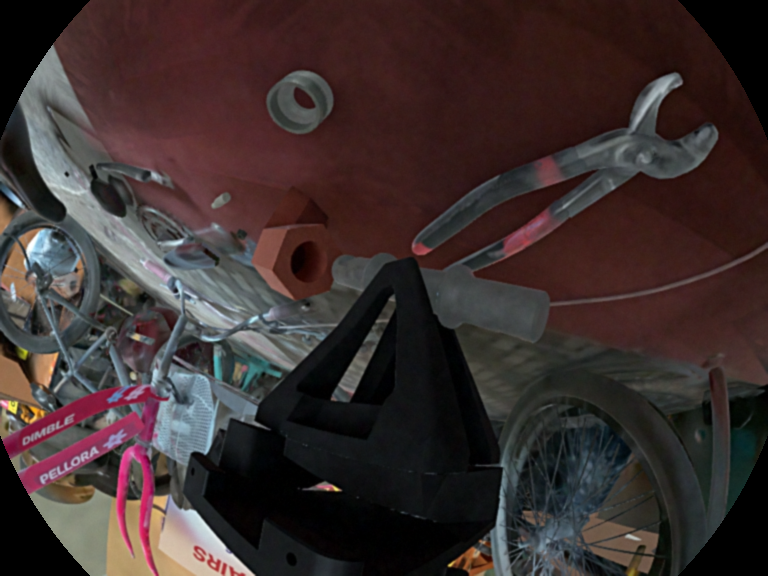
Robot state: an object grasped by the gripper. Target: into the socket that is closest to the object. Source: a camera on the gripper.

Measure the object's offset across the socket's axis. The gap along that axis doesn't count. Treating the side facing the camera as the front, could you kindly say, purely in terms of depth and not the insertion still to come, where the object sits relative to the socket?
Behind it

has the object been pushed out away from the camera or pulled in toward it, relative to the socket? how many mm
pushed out away from the camera, 9.5 mm

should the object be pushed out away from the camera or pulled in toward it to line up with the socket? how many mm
pulled in toward the camera, 9.5 mm
